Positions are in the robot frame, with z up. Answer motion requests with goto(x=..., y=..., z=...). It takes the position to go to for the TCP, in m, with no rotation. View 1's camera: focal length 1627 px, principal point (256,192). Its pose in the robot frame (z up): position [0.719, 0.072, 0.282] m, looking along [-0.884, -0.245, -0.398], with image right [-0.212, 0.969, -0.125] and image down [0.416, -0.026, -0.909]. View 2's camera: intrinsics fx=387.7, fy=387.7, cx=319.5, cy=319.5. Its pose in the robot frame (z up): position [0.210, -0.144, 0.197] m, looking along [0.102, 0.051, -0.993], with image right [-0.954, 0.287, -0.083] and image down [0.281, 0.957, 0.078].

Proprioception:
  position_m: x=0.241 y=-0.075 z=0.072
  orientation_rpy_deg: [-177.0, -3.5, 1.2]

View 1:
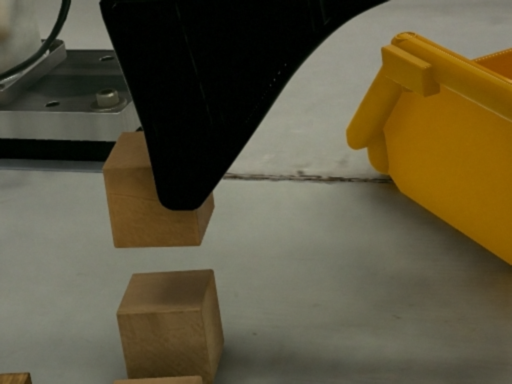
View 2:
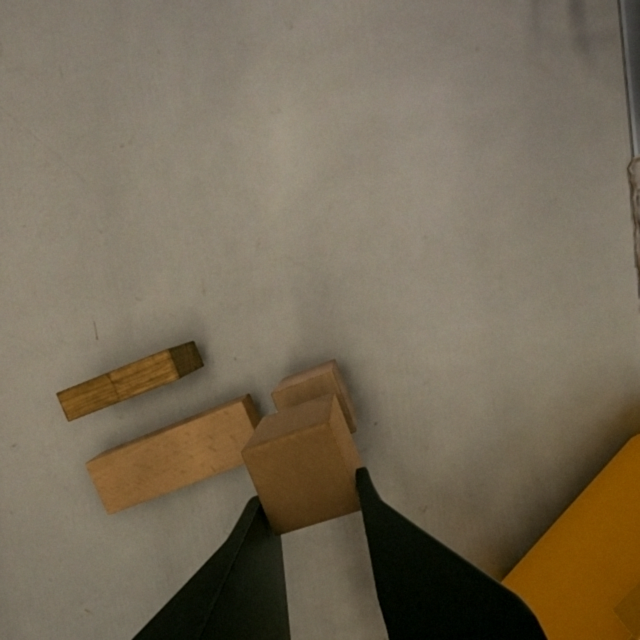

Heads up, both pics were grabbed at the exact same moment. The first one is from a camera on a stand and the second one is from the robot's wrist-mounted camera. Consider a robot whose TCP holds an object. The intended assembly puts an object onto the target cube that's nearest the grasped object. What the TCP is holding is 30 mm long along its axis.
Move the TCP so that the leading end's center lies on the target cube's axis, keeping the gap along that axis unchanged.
goto(x=0.242, y=-0.078, z=0.072)
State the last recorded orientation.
[-177.0, -3.5, 1.2]
